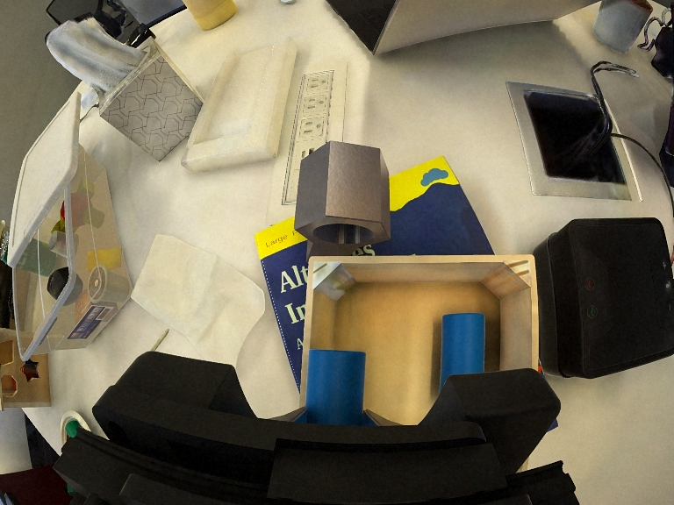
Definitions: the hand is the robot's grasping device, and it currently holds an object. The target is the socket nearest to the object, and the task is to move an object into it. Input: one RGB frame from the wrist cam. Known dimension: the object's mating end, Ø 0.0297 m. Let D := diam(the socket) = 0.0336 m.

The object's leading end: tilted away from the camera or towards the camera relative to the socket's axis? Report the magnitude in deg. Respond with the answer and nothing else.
4° away

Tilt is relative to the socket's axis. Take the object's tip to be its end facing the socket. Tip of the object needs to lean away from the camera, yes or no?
No

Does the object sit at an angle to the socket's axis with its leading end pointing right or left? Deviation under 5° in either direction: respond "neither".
neither

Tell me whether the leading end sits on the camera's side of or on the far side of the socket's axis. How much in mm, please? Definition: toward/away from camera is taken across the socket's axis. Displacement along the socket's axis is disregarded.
2 mm to the far side
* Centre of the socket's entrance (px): (343,234)
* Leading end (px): (337,350)
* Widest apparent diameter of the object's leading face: 57 px
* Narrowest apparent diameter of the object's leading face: 1 px
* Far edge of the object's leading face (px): (337,350)
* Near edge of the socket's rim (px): (343,223)
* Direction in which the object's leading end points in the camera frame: [0.05, -0.94, 0.33]
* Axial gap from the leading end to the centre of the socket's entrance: 62 mm
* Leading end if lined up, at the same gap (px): (338,350)
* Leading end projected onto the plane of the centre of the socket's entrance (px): (342,236)
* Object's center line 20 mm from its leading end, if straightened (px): (335,388)
